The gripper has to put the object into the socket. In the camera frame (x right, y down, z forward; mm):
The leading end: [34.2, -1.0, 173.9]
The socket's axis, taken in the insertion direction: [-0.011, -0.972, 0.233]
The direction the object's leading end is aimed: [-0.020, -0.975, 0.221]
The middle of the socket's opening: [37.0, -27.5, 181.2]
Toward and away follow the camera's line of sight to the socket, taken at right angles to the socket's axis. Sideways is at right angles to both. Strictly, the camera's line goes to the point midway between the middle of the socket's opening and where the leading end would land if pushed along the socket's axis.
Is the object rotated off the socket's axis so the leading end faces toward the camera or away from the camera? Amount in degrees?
1° toward

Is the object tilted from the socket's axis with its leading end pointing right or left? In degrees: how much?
0°

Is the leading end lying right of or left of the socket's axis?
left

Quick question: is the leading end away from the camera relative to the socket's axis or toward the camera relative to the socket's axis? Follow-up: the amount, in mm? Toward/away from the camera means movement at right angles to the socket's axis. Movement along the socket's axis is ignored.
1.6 mm toward
